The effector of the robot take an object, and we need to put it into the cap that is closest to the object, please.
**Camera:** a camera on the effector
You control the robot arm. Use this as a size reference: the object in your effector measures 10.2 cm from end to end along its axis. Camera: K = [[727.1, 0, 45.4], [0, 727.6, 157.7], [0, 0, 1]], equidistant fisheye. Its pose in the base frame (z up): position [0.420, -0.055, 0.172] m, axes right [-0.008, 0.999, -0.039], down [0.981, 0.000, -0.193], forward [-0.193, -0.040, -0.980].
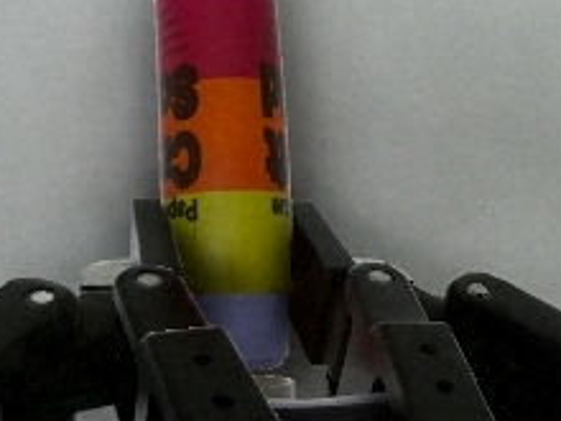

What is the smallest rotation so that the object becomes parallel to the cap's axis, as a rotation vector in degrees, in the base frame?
[0, 0, 0]

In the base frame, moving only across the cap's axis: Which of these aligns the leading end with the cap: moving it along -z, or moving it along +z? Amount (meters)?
Unclear from this view: probably between 0.0070 m -z and 0.0040 m +z. I'd look again from closer, or from another side.

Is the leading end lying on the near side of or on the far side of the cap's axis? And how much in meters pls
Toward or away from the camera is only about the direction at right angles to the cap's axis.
Unclear from this view: somewhere between 0.0120 m to the near side and 0.0090 m to the far side. A closer look or another angle would help.

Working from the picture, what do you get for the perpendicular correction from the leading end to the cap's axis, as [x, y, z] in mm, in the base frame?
[0.0, -0.2, 1.5]

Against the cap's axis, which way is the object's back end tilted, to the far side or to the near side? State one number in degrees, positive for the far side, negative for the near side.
0

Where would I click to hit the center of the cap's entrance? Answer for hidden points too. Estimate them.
[228, 381]

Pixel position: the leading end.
[227, 366]

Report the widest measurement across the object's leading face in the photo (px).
111 px

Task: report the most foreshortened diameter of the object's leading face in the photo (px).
11 px

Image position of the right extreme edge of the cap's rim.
[290, 380]

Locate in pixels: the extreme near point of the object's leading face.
[227, 372]

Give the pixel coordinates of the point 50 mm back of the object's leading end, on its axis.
[223, 141]

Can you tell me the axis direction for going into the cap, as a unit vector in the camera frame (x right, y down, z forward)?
[-0.01, 0.98, -0.19]

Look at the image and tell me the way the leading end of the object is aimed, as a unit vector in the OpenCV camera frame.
[-0.01, 0.98, -0.19]

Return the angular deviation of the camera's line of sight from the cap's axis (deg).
83°

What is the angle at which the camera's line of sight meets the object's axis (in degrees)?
84°

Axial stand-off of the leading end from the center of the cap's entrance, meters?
0.0033 m

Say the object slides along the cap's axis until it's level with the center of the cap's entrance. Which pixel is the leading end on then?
[227, 381]
